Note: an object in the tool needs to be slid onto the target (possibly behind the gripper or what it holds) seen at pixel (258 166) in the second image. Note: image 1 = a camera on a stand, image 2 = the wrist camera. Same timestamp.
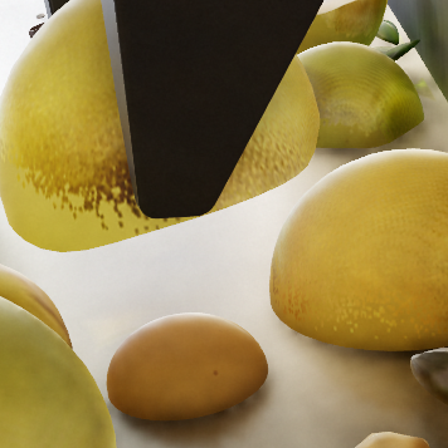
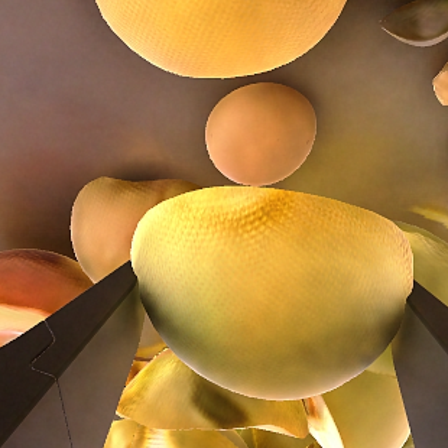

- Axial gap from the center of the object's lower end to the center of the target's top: 33.3 mm
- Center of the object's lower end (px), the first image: [158, 169]
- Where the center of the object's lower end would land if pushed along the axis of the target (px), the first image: [190, 327]
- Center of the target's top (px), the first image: [174, 325]
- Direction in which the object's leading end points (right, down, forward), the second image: [0.07, -0.83, 0.55]
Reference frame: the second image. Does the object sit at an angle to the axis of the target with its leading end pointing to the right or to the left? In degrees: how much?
Right, 0.6 deg
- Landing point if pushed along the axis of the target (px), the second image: [271, 159]
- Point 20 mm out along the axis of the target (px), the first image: [154, 235]
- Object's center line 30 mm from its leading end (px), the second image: [264, 383]
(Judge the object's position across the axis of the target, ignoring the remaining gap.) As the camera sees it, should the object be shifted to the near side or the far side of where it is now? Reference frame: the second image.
the far side
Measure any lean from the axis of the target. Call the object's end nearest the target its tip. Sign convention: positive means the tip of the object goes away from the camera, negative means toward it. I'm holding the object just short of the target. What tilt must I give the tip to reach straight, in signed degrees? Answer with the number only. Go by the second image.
3.9
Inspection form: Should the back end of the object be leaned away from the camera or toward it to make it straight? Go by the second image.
The back end should be leaned 3.9° toward the camera.
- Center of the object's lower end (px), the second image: [268, 261]
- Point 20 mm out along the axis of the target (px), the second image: [256, 223]
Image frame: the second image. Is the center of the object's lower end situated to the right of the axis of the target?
Yes
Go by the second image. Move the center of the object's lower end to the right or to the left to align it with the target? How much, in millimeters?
Left, 3.2 mm
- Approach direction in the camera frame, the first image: [0.21, 0.80, 0.56]
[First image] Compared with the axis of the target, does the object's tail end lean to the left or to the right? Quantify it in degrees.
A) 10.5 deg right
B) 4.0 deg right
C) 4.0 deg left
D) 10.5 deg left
C
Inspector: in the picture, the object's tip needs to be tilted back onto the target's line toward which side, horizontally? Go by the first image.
Left
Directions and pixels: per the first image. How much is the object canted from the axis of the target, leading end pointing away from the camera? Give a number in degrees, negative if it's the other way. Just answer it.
0.2
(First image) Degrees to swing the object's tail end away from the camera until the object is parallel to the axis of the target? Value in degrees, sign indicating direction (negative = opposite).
0.2
